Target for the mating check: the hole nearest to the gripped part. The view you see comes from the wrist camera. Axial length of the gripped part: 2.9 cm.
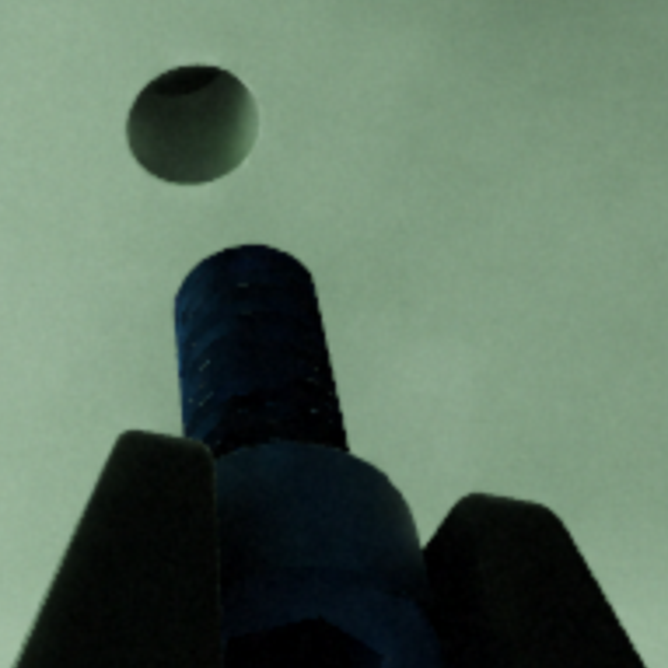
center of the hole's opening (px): (194,126)
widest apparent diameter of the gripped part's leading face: 143 px
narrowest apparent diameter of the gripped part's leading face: 120 px
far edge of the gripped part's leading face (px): (259,358)
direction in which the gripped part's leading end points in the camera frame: [-0.15, -0.37, 0.92]
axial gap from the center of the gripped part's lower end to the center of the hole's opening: 22.5 mm
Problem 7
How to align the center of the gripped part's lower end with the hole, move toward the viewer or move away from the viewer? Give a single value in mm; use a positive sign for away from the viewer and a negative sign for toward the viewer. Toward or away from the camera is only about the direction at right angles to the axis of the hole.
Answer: 0.2
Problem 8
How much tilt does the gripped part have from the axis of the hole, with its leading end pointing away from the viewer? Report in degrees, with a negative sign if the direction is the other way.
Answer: -0.3
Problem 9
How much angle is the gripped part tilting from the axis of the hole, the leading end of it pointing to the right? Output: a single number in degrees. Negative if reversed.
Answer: 3.9
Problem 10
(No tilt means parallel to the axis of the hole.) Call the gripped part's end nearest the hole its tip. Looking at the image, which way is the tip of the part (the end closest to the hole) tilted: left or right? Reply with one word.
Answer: right
